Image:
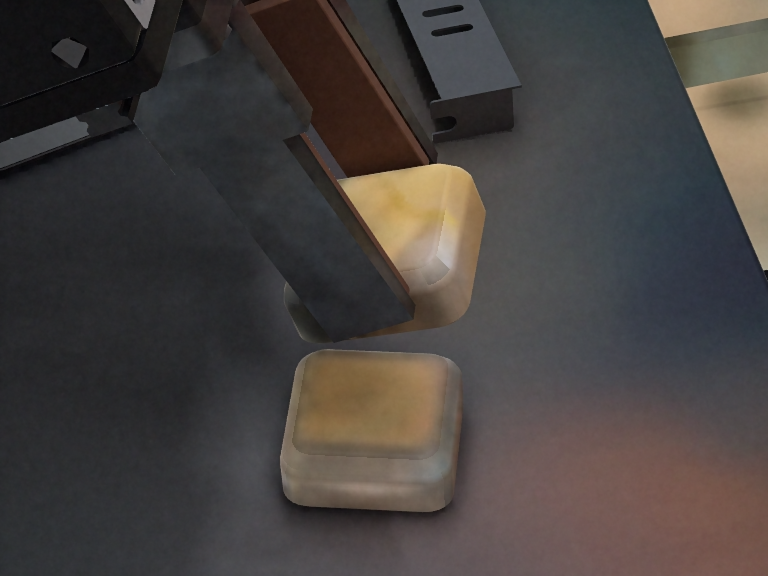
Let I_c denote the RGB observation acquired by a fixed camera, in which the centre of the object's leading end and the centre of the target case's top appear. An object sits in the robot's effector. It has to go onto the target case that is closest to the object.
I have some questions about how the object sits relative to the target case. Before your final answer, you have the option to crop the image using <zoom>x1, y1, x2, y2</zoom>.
<zoom>160, 60, 630, 530</zoom>
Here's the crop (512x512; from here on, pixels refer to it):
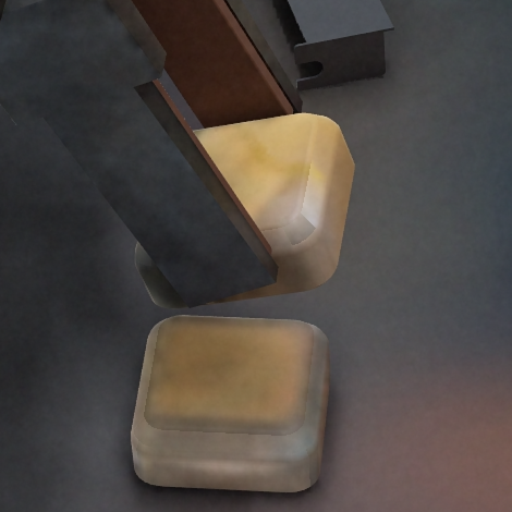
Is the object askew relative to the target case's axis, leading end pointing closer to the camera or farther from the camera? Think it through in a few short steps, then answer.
Leading end at (255, 233)
10 mm back along its center line: (236, 191)
If it were straight, that would be at (252, 190)
The difference has a component of 1.9 px farther from the camera
At about 4.01 px/mm, that's 1.9 / 4.01 = 0.5 mm
Its back end leans asin(0.5 / 10) = 3° that way, so its leading end points closer to the camera
Final answer: closer
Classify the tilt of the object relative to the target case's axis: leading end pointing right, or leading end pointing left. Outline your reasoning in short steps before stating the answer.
Leading end at (255, 233)
10 mm back along its center line: (236, 191)
If it were straight, that would be at (252, 190)
The difference has a component of 16.0 px left
At about 5.92 px/mm, that's 16.0 / 5.92 = 2.7 mm
Its back end leans asin(2.7 / 10) = 16° that way, so its leading end points right
Final answer: right
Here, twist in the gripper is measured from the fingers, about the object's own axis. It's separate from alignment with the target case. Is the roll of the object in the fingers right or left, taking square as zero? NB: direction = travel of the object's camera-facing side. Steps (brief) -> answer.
Across its leading end, its midline runs from (164, 247) to (348, 220)
Square in the fingers, that would run from (164, 249) to (348, 217)
So it's rolled about 2° left
Final answer: left
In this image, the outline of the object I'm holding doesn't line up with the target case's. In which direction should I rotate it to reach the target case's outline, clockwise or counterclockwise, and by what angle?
Counterclockwise, 2°.
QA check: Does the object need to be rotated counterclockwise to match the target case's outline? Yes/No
Yes
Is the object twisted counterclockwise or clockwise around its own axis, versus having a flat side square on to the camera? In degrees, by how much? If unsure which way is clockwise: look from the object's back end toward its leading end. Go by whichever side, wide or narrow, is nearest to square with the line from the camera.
clockwise, 24°
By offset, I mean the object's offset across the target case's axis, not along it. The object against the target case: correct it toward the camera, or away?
away
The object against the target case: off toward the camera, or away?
toward the camera
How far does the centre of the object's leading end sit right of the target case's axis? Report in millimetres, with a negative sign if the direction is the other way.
+6.3
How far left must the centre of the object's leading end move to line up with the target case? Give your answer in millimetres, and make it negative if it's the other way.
+6.3
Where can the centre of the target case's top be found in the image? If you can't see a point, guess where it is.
(229, 372)
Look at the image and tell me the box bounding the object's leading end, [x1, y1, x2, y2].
[148, 153, 359, 315]
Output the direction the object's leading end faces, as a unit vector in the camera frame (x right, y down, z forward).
[0.32, 0.70, 0.63]
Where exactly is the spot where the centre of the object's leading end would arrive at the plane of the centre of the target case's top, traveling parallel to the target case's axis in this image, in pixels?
(264, 374)
